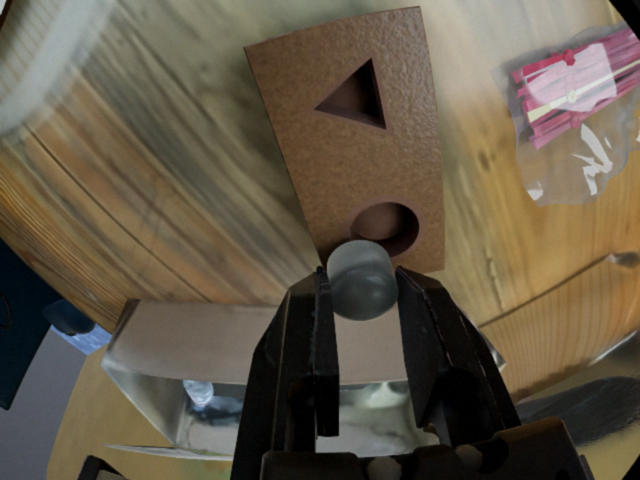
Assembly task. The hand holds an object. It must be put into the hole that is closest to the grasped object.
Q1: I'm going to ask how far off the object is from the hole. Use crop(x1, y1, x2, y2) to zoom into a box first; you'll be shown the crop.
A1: crop(260, 180, 440, 360)
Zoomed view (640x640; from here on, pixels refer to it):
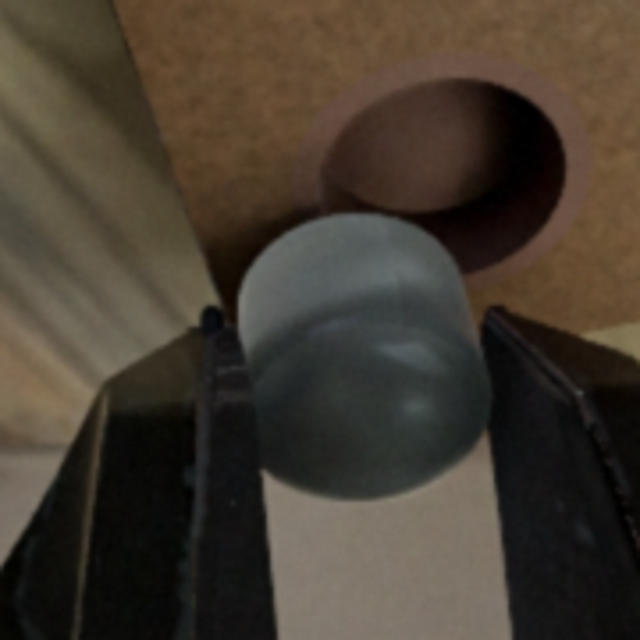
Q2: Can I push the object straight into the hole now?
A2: Not yet. Swing the object's back end 7° away from the camera, pivoting on its leading end. Shift the object 10.5 mm right and 9.6 mm towards the camera. Then push it straight in.
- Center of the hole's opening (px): (443, 185)
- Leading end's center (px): (351, 306)
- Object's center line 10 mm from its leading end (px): (360, 373)
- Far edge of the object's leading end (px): (368, 389)
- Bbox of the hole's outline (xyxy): [318, 78, 566, 279]
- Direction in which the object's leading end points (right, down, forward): [0.02, -0.53, 0.85]
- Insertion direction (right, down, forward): [0.01, -0.63, 0.78]
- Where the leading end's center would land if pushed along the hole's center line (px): (348, 279)
